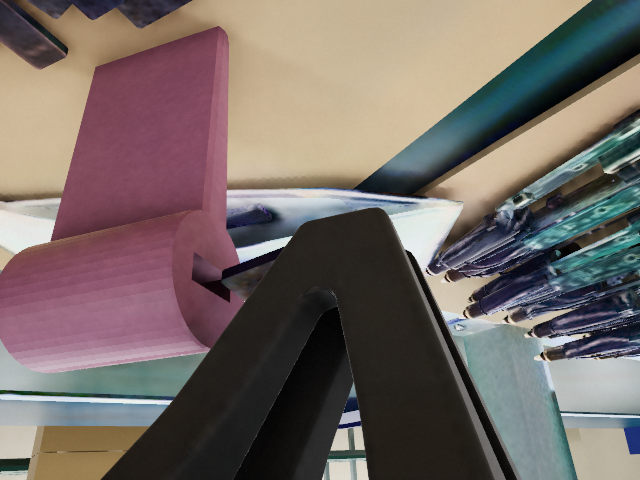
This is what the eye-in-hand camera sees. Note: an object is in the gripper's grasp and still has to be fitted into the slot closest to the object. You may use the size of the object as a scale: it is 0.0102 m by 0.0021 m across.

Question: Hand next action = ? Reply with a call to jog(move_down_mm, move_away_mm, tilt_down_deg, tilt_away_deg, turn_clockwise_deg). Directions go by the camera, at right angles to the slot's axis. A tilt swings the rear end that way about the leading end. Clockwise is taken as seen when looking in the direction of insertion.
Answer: jog(-2.8, -2.4, 9, 6, -13)
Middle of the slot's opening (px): (212, 278)
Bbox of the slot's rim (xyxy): [191, 251, 230, 303]
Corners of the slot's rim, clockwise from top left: (193, 251), (230, 277), (230, 303), (191, 279)
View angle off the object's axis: 58 deg
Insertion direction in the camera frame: [-0.95, 0.18, 0.26]
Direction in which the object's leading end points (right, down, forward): [-0.88, 0.33, 0.34]
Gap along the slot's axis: 3.1 mm
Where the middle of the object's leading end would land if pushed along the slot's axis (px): (221, 292)
